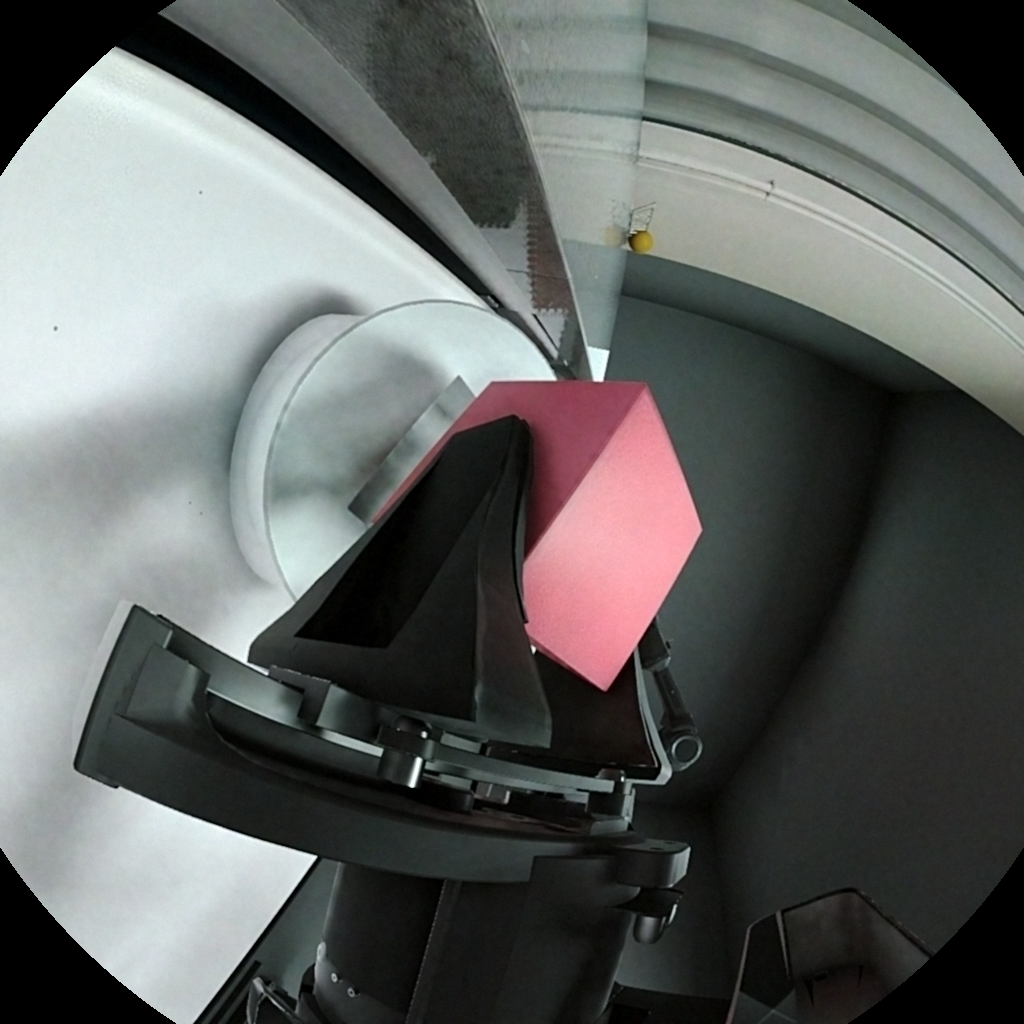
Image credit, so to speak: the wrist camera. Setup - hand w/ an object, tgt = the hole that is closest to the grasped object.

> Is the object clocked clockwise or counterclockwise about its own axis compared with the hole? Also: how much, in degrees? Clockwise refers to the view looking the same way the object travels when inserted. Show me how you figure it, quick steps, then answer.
Across its leading end, its midline runs from (432, 574) to (535, 440)
Matched to the hole, that would run from (432, 574) to (535, 440)
So it's rolled about 0°
Final answer: 0 degrees
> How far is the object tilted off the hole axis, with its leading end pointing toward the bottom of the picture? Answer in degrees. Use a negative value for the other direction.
-1
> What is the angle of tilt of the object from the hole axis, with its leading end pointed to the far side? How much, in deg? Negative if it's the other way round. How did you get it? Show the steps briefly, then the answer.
If it were straight, the object would be seen about 42° from end-on
It's seen about 38° from end-on
Its back end leans 42 - 38 = 4° to the near side, so its leading end points to the far side
Final answer: 4
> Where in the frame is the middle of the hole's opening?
(455, 491)
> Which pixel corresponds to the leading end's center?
(486, 504)
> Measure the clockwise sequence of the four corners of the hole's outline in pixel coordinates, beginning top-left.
(458, 373), (535, 479), (454, 596), (346, 508)
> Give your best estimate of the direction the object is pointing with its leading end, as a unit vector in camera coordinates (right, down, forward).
[-0.63, -0.22, 0.75]
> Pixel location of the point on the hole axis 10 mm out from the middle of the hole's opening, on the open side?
(471, 496)
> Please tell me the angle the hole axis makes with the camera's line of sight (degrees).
37
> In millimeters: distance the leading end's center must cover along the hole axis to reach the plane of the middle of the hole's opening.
18.8 mm
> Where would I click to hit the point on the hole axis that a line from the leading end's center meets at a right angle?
(487, 501)
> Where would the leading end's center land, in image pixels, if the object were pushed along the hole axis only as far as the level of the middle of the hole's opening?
(454, 493)
